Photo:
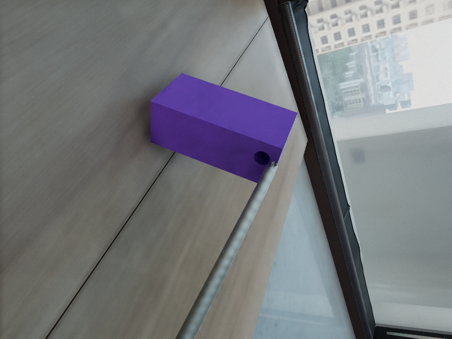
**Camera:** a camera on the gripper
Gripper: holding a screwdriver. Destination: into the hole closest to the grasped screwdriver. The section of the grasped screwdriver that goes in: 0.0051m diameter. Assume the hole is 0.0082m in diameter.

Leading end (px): (274, 162)
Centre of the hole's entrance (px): (261, 158)
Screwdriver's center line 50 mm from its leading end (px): (232, 243)
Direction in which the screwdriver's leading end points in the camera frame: [0.41, -0.61, 0.68]
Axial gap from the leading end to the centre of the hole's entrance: 3.4 mm
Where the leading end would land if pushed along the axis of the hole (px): (276, 158)
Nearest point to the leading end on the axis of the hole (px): (259, 162)
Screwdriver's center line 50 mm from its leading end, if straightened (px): (240, 243)
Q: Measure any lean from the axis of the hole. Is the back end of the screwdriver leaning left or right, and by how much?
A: Left, 3°
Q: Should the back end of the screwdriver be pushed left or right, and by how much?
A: Right, 3°
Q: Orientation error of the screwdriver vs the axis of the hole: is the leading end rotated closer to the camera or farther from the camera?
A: Closer
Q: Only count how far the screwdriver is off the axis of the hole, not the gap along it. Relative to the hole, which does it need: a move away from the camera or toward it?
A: away
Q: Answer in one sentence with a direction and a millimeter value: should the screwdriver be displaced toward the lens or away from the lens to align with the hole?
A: It should be displaced 3.5 mm away from the lens.
